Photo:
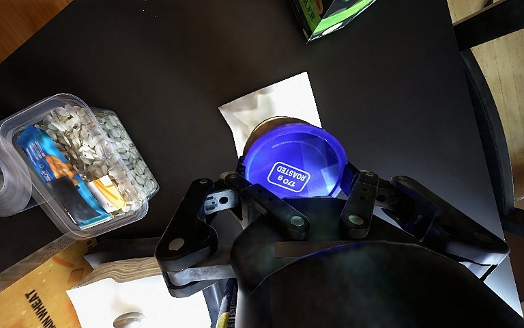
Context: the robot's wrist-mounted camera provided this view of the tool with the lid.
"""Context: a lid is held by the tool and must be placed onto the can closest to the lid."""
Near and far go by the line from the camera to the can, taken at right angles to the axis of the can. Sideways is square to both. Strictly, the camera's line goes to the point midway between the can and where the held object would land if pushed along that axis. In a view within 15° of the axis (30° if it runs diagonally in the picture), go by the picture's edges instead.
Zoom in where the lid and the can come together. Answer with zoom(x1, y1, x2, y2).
zoom(200, 100, 360, 260)
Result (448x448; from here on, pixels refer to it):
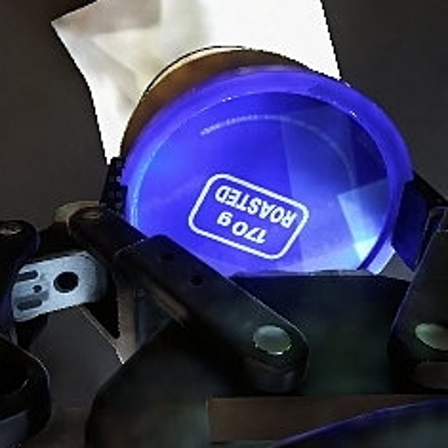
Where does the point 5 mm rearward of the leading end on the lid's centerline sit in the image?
[262, 214]
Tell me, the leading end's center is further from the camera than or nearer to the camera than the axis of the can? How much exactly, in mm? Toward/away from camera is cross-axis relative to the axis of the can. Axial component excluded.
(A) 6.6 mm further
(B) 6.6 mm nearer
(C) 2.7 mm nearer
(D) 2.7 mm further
A
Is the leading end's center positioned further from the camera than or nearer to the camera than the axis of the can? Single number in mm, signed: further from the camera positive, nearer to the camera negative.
6.6
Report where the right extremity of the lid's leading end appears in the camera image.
[399, 150]
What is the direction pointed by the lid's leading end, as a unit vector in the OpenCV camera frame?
[-0.02, -0.45, 0.89]
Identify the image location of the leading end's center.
[259, 205]
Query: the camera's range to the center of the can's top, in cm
16.7 cm
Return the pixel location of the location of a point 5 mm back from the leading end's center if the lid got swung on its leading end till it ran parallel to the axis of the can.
[262, 211]
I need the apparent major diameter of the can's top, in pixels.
245 px
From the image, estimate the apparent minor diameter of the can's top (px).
233 px
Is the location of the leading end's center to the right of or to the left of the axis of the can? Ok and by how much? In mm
right, 2.2 mm
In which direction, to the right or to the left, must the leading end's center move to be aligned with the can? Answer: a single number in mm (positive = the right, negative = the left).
-2.2
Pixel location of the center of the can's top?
[238, 175]
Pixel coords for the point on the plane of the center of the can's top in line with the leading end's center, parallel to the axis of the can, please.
[252, 189]
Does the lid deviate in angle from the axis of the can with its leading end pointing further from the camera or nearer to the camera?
nearer
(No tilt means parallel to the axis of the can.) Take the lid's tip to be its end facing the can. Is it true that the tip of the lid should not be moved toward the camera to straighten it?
Yes
